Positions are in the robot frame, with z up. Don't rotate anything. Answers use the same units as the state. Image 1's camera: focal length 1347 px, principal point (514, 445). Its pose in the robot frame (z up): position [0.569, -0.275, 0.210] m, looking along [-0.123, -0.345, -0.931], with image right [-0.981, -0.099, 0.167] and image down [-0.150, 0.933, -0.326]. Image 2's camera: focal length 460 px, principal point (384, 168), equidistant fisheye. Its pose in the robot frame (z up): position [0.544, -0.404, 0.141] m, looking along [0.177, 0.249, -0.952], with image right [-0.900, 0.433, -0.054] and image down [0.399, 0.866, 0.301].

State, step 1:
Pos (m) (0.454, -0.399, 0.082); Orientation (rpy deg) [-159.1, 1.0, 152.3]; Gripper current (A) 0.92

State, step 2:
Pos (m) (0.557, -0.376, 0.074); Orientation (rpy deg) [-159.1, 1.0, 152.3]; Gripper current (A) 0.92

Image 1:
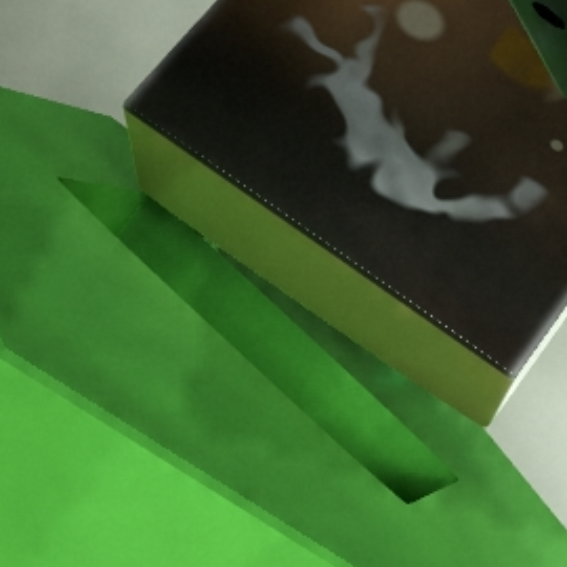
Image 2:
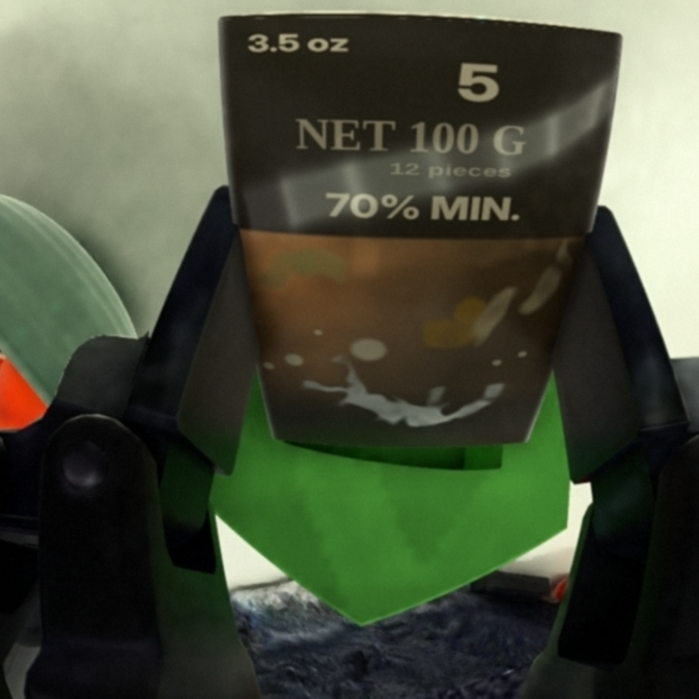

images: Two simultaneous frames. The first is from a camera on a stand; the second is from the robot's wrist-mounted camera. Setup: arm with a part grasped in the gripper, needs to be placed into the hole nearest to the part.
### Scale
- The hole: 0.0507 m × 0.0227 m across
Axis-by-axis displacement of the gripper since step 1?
(0.103, 0.023, -0.008)
